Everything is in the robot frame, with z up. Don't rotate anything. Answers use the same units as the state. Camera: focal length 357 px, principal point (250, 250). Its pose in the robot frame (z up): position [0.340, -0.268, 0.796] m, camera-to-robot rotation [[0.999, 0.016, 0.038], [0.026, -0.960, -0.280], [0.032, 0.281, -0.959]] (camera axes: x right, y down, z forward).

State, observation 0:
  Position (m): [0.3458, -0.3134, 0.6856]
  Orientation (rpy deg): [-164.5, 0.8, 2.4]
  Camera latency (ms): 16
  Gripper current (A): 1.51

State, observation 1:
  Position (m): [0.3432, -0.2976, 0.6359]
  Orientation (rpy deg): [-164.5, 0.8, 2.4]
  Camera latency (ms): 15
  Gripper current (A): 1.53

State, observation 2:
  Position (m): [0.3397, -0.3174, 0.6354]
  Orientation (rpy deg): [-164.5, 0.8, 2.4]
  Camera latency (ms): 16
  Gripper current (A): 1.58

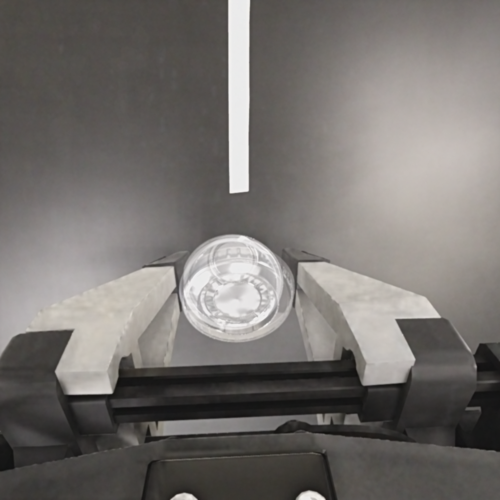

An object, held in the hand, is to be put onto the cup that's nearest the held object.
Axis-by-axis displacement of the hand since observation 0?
[-0.0061, -0.0040, -0.0502]
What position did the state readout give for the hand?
[0.3397, -0.3174, 0.6354]
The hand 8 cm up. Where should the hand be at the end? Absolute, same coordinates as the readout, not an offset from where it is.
[0.3397, -0.3174, 0.7154]
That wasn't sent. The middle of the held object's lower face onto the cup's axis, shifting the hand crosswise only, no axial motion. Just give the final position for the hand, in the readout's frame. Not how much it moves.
[0.3376, -0.3170, 0.6354]
